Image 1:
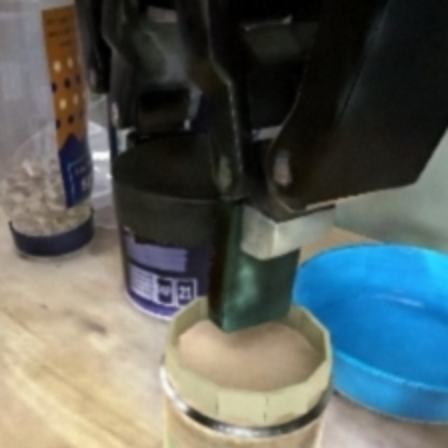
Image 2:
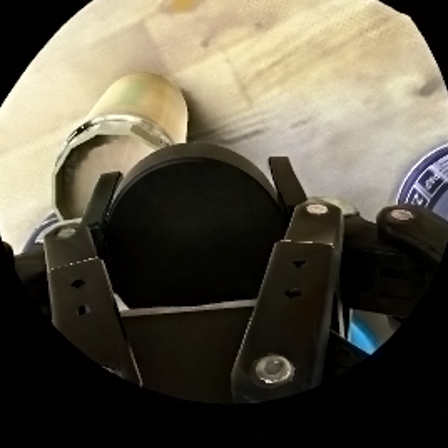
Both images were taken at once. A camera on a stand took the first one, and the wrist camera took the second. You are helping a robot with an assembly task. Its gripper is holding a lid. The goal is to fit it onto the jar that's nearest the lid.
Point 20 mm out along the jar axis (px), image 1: (252, 274)
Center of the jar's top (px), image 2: (113, 192)
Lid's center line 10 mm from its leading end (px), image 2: (195, 244)
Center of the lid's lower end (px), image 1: (200, 205)
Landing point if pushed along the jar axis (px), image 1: (198, 283)
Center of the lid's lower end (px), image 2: (196, 226)
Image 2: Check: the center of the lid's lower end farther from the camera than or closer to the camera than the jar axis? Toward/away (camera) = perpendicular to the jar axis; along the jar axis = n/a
Closer
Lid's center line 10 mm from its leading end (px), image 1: (201, 172)
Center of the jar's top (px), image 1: (246, 336)
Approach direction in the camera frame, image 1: [0.04, 0.85, 0.53]
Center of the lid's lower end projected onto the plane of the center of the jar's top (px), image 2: (197, 188)
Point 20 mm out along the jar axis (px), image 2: (102, 219)
